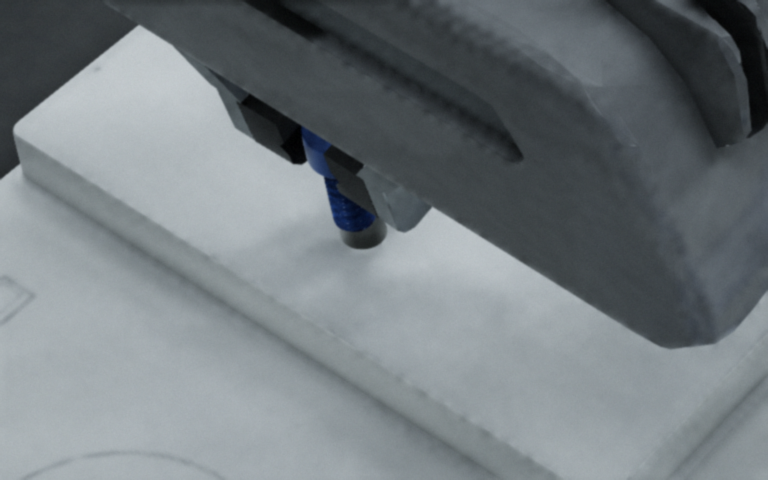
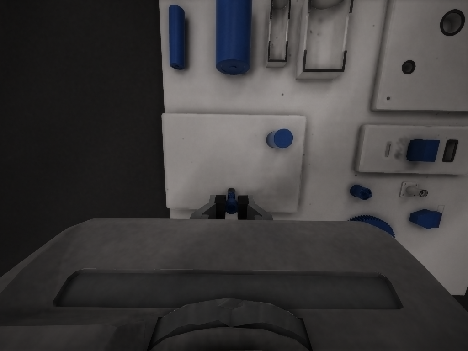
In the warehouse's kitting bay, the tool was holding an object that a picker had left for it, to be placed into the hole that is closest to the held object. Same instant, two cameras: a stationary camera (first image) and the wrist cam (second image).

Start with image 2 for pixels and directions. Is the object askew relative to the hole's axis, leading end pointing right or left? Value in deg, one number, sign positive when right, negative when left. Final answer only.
-4

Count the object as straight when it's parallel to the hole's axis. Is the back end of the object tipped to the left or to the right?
right

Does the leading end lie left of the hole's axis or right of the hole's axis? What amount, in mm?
0.7 mm right

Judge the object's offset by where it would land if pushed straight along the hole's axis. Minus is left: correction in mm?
-0.7 mm

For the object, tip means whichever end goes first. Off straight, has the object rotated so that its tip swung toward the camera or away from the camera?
Toward the camera

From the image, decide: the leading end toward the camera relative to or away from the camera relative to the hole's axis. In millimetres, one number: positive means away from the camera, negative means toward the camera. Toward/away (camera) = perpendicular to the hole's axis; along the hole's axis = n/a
+2.1
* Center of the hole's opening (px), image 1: [363, 231]
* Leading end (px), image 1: [354, 216]
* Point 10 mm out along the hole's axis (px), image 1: [359, 195]
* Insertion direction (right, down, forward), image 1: [0.07, 0.67, 0.74]
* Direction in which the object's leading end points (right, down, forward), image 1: [0.11, 0.56, 0.82]
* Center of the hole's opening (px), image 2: [231, 191]
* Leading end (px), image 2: [231, 195]
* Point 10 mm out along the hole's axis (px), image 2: [231, 194]
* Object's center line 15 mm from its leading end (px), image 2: [231, 201]
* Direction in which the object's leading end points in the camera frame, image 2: [-0.02, -0.31, 0.95]
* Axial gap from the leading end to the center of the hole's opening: 6.4 mm
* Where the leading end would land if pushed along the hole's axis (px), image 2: [231, 193]
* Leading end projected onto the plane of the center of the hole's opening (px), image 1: [357, 238]
